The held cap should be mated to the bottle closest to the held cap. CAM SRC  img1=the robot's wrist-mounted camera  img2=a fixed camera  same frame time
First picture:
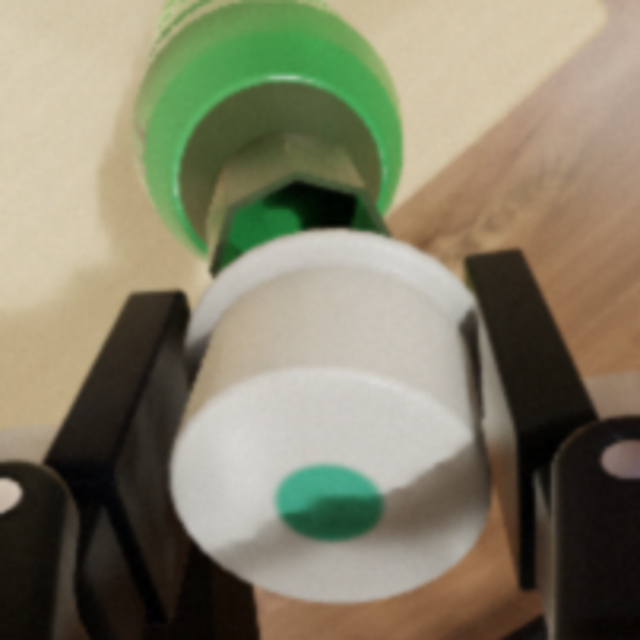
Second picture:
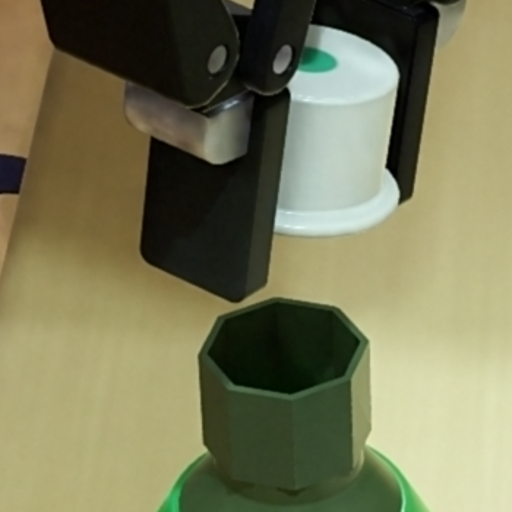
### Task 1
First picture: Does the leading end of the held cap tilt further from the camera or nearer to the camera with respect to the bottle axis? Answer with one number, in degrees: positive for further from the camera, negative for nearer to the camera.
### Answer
3.5
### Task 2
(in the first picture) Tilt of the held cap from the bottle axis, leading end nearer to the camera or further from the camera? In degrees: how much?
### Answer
further, 3.5°
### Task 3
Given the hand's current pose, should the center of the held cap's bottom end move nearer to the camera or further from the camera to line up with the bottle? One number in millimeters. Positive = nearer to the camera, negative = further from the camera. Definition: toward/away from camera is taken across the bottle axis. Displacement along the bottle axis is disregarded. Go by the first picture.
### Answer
-2.4
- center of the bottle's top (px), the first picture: (304, 260)
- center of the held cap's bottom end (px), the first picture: (339, 368)
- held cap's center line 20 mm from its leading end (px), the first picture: (329, 480)
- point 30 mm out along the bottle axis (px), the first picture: (336, 367)
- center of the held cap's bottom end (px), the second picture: (288, 189)
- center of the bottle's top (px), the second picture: (283, 347)
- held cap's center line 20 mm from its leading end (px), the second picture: (304, 78)
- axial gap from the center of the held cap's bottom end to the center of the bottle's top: 33.8 mm
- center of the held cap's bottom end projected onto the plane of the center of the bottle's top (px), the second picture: (294, 352)
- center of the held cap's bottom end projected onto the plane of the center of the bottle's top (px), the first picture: (302, 246)
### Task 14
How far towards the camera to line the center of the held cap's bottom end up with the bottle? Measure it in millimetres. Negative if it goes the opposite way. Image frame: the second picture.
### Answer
-1.5
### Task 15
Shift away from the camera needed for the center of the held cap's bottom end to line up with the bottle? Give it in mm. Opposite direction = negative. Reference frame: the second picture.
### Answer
1.5
